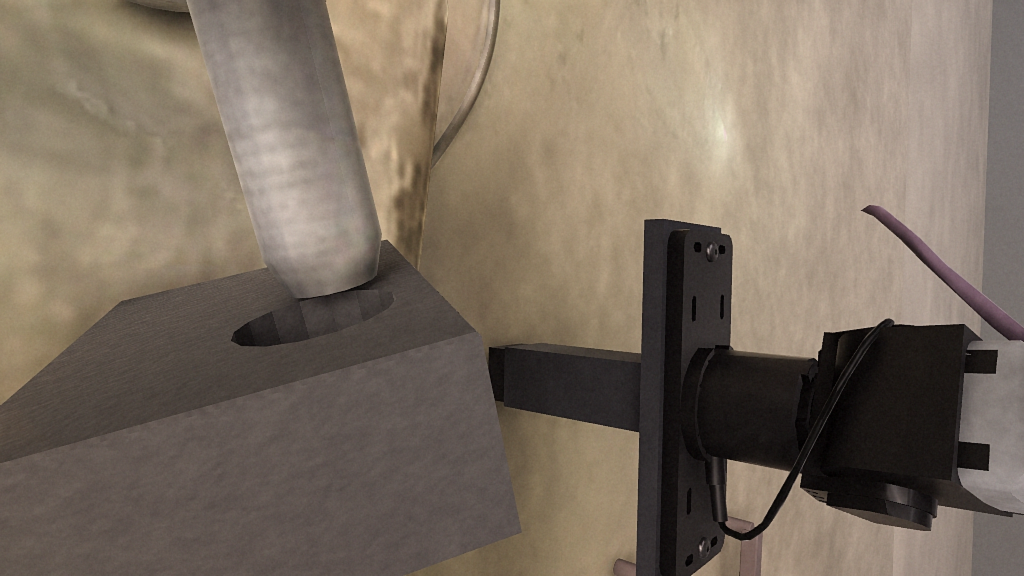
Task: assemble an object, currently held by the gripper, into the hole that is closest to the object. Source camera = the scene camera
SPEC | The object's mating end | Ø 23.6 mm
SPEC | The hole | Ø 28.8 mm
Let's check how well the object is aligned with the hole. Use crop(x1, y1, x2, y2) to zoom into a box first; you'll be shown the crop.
crop(90, 0, 520, 430)
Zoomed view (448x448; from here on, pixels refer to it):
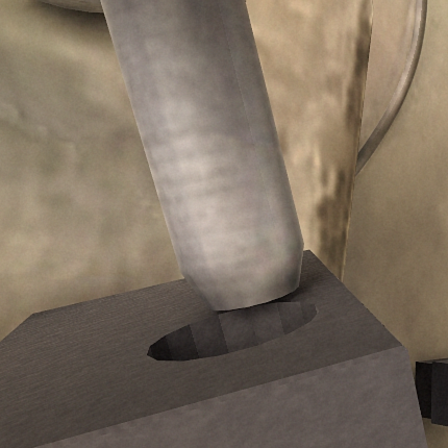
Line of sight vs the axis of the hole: 76.4°
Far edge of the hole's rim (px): [231, 310]
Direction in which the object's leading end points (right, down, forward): [0.18, 0.95, 0.26]
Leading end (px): [253, 295]
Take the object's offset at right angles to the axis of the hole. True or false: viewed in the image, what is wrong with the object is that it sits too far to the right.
True
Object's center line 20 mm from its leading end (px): [227, 196]
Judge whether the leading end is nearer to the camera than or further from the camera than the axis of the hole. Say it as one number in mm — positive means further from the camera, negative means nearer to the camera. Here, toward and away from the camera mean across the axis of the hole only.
17.5
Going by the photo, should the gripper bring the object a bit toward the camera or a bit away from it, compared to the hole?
A bit toward the camera, 17.5 mm.
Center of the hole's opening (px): [235, 328]
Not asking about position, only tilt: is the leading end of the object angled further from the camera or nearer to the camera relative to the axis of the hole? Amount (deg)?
0.2° further
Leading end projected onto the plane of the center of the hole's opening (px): [255, 301]
